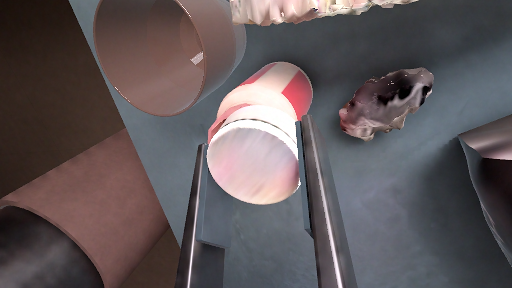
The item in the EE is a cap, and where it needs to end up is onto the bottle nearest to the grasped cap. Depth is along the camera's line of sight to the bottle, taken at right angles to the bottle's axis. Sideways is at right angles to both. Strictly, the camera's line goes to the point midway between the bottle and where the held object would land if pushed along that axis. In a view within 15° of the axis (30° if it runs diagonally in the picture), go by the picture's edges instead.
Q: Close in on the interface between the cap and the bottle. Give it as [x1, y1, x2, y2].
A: [200, 40, 390, 230]
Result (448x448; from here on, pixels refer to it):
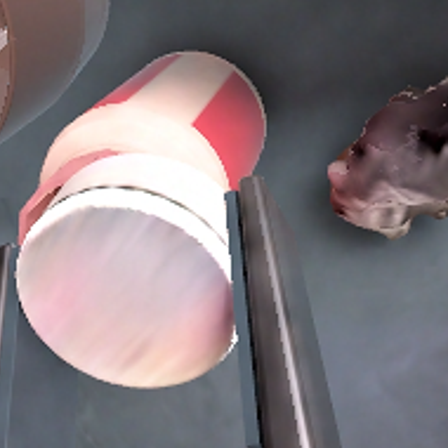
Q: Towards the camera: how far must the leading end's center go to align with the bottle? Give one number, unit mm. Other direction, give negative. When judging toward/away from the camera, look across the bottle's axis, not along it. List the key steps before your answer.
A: Leading end at [147, 246], bottle at [92, 252]
Gap along the axis ≈ 3.0 mm
Pushed straight on, it lands at [151, 240]
Its miss has a component of 44.7 px nearer to the camera
Scale that way ≈ 4.0 px/mm
Offset = 44.7 / 4.0 = 11.2 mm
Final answer: -11.2
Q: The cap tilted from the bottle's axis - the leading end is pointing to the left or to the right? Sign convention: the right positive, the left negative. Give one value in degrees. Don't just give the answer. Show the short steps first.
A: Leading end at [147, 246]
10 mm back along its center line: [136, 274]
If it were straight, that would be at [131, 271]
The difference has a component of 5.6 px to the right
At about 5.4 px/mm, that's 5.6 / 5.4 = 1.0 mm
Its back end leans asin(1.0 / 10) = 6° that way, so its leading end points to the left
Final answer: -6
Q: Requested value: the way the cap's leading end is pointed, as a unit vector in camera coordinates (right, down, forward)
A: [0.23, -0.52, 0.82]
